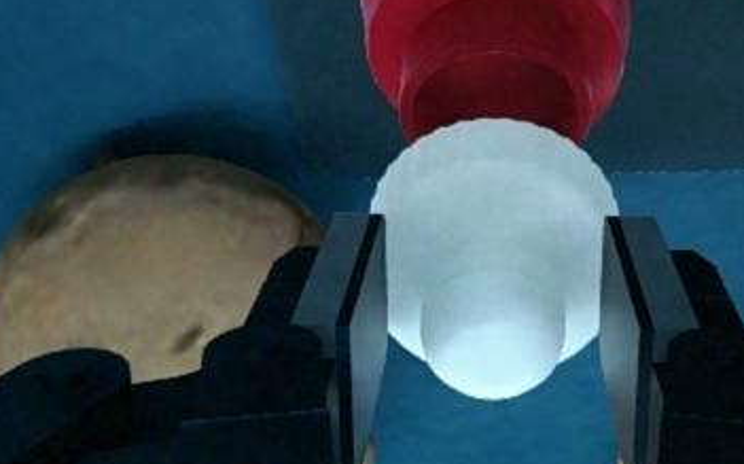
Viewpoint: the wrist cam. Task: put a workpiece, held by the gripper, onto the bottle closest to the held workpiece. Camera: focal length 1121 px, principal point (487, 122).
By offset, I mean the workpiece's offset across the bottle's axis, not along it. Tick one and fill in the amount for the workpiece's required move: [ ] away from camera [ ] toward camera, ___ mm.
Toward camera, 12.3 mm
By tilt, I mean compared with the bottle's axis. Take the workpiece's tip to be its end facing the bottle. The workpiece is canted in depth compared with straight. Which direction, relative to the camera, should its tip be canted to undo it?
Toward the camera
